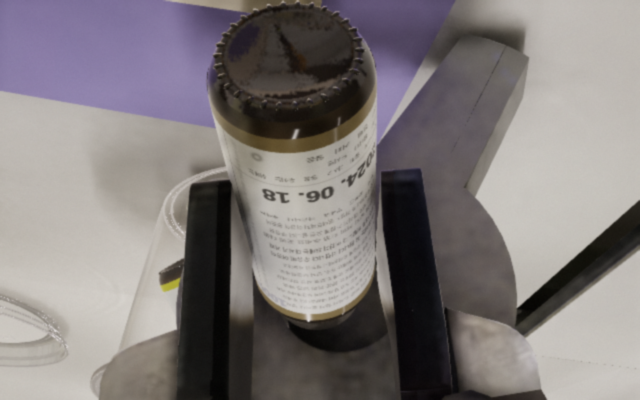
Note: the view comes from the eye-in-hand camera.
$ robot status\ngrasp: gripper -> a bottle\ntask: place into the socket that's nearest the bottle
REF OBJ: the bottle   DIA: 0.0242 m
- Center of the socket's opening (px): [341, 288]
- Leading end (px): [317, 290]
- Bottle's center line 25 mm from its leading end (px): [310, 228]
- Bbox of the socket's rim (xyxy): [277, 231, 406, 352]
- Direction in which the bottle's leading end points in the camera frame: [0.05, 0.56, 0.82]
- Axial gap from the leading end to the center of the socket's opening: 1.2 mm
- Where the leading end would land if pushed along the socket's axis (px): [318, 292]
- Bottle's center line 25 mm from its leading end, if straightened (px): [298, 238]
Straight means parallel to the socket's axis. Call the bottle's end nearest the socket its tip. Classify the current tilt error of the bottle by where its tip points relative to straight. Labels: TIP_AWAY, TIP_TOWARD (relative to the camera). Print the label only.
TIP_TOWARD
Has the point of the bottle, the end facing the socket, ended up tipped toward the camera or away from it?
Toward the camera
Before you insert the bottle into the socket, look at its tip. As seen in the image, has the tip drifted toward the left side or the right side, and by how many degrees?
The left side, 5.9 degrees
